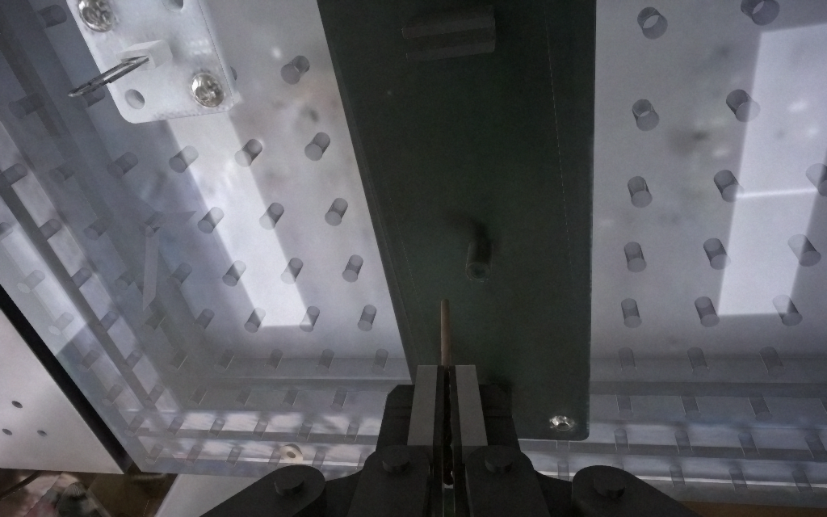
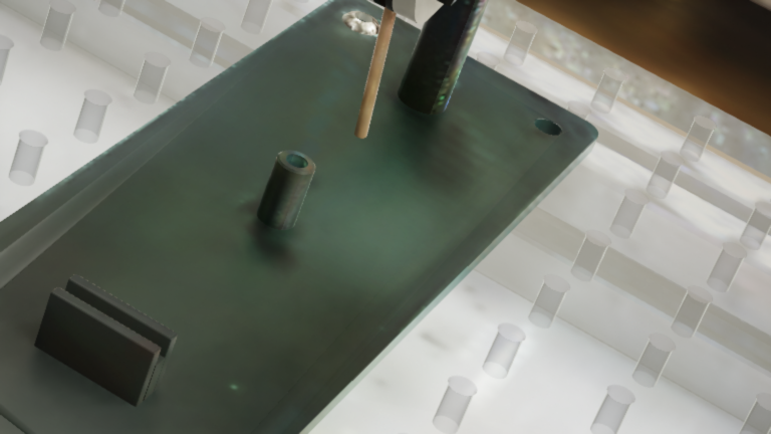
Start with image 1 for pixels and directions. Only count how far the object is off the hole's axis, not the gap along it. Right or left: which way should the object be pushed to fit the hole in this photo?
It should be pushed to the right.
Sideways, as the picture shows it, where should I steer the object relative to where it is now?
Further right
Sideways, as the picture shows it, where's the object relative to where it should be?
Too far left
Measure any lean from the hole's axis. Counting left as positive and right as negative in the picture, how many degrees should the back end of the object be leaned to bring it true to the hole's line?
7°
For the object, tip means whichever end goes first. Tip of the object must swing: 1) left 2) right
2
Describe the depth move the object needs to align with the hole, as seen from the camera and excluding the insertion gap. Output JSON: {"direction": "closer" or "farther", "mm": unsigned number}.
{"direction": "closer", "mm": 4.6}
